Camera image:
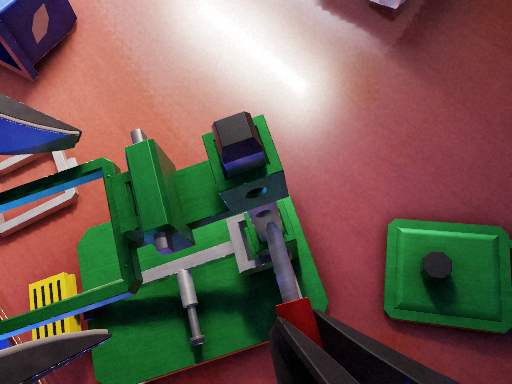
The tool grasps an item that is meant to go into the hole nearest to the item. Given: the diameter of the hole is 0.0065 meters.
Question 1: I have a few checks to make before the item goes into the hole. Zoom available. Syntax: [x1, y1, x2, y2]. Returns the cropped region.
[190, 140, 370, 320]
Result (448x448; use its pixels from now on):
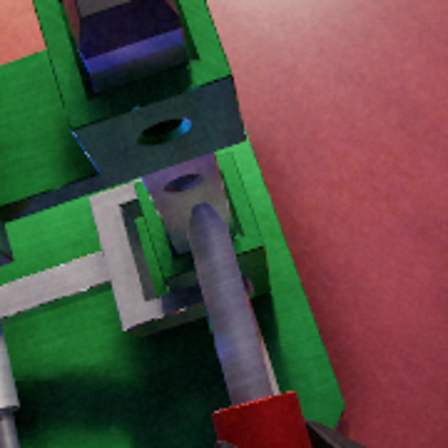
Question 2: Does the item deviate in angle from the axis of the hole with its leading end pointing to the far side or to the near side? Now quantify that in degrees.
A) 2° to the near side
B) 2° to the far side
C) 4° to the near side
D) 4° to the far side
C
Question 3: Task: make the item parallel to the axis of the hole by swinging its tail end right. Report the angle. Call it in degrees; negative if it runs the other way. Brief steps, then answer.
Leading end at [200, 204]
30 mm back along its center line: [255, 409]
If it were straight, that would be at [267, 404]
The difference has a component of 13.2 px left
At about 7.28 px/mm, that's 13.2 / 7.28 = 1.8 mm
Its tail end leans asin(1.8 / 30) = 3° that way, so its leading end points right
Answer: 3
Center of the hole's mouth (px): [163, 131]
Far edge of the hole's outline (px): [166, 138]
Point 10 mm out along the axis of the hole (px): [183, 191]
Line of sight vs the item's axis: 77°
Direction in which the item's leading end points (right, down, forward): [-0.24, -0.92, 0.30]
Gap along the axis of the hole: 12.3 mm
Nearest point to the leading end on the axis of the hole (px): [188, 205]
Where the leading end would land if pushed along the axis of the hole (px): [175, 130]
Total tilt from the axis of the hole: 5°
